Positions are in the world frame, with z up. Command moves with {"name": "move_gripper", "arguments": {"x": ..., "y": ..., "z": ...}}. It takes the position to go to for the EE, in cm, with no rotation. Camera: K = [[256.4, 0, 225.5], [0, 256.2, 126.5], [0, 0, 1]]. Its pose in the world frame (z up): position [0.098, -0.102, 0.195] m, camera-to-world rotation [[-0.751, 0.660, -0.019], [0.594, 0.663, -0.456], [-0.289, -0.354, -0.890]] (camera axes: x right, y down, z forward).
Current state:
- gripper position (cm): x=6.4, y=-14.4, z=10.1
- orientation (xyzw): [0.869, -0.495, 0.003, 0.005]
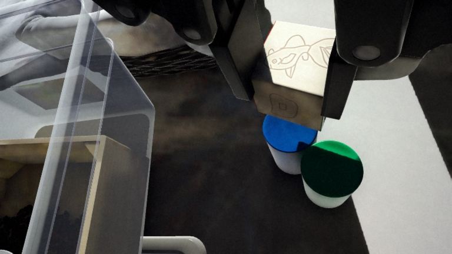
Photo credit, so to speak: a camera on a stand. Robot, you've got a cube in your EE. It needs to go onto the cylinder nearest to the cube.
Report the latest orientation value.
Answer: [0.869, -0.495, 0.003, 0.005]
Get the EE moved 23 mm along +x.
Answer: {"name": "move_gripper", "arguments": {"x": 8.7, "y": -14.4, "z": 10.1}}
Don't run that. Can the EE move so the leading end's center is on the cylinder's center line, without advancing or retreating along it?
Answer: {"name": "move_gripper", "arguments": {"x": 7.4, "y": -14.2, "z": 10.1}}
